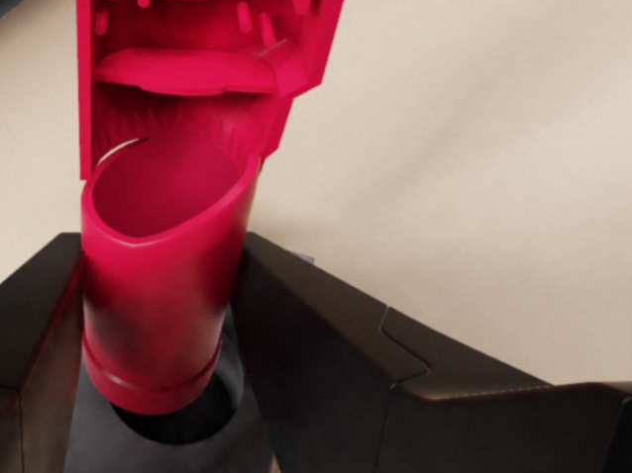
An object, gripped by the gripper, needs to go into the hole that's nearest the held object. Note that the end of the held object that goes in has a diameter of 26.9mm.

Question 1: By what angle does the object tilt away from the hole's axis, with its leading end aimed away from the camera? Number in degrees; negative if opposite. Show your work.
If it were straight, the object would be seen about 27° from end-on
It's seen about 31° from end-on
Its tail end leans 31 - 27 = 4° further from the camera, so its leading end points nearer to the camera
=> -4
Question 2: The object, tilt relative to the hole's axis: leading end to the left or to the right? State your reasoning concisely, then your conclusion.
Leading end at (148, 352)
50 mm back along its center line: (167, 173)
If it were straight, that would be at (155, 187)
The difference has a component of 10.9 px to the right
At about 6.82 px/mm, that's 10.9 / 6.82 = 1.6 mm
Its tail end leans asin(1.6 / 50) = 2° that way, so its leading end points to the left
=> left
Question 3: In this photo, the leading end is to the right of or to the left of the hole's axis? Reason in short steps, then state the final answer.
Leading end at (148, 352), hole at (173, 371)
Gap along the axis ≈ 5.1 mm
Pushed straight in, it lands at (148, 364)
Its miss has a component of 25.4 px to the left
Scale that way ≈ 4.87 px/mm
Offset = 25.4 / 4.87 = 5.2 mm
=> left
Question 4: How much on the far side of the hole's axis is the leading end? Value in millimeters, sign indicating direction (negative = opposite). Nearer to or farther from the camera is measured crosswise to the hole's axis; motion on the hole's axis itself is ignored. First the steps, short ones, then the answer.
Leading end at (148, 352), hole at (173, 371)
Gap along the axis ≈ 5.1 mm
Pushed straight in, it lands at (148, 364)
Its miss has a component of 5.1 px further from the camera
Scale that way ≈ 4.65 px/mm
Offset = 5.1 / 4.65 = 1.1 mm
=> 1.1
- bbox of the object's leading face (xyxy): [83, 297, 213, 416]
